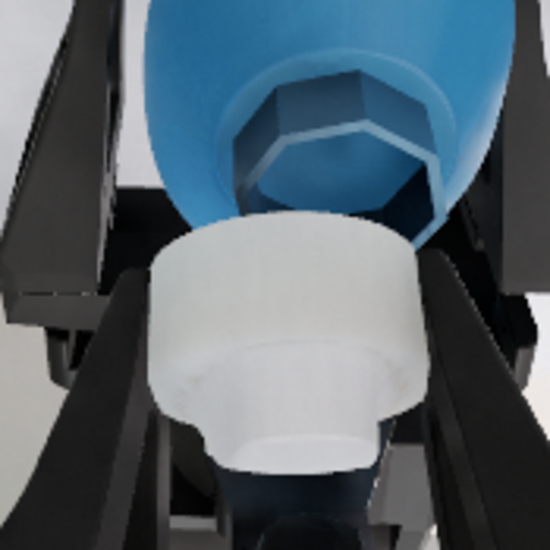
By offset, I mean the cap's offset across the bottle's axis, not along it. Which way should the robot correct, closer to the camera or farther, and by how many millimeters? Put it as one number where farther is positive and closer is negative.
-2.2 mm
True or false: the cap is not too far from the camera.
False
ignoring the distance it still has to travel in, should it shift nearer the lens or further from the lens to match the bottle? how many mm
nearer the lens, 2.2 mm
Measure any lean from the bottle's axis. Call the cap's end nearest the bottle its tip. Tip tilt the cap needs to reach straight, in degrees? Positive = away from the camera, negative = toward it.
+20.4°
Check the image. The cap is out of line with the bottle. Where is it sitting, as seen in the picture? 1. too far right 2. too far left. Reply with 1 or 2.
2
